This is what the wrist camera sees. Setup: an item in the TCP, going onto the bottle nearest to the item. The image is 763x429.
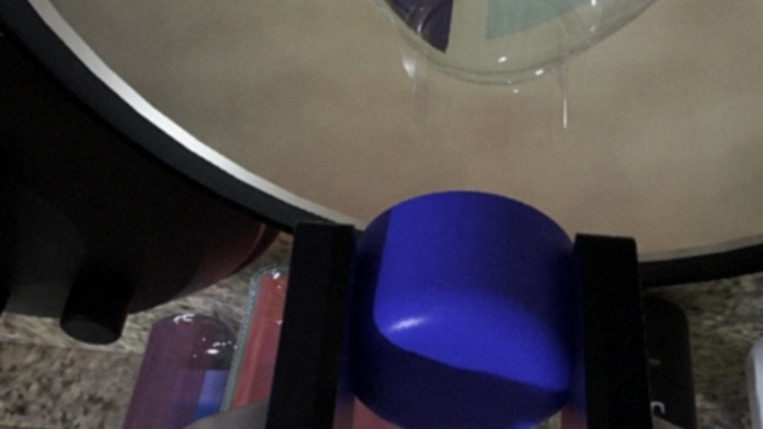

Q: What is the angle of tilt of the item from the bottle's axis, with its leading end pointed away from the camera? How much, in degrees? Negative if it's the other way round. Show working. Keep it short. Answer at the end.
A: If it were straight, the item would be seen about 57° from end-on
It's seen about 49° from end-on
Its tail end leans 57 - 49 = 8° nearer to the camera, so its leading end points further from the camera
Final answer: 8
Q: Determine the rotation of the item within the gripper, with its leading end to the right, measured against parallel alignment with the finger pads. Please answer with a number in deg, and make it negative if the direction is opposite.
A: 1
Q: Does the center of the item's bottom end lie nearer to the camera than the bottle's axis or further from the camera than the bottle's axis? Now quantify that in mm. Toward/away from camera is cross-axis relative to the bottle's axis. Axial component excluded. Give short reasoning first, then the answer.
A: Leading end at [466, 269], bottle at [489, 112]
Gap along the axis ≈ 31.5 mm
Pushed straight on, it lands at [478, 103]
Its miss has a component of 8.3 px nearer to the camera
Scale that way ≈ 4.31 px/mm
Offset = 8.3 / 4.31 = 1.9 mm
Final answer: 1.9 mm nearer
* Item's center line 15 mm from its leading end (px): [460, 358]
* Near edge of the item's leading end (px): [471, 188]
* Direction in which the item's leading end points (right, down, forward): [0.06, -0.73, 0.68]
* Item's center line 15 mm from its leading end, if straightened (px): [458, 365]
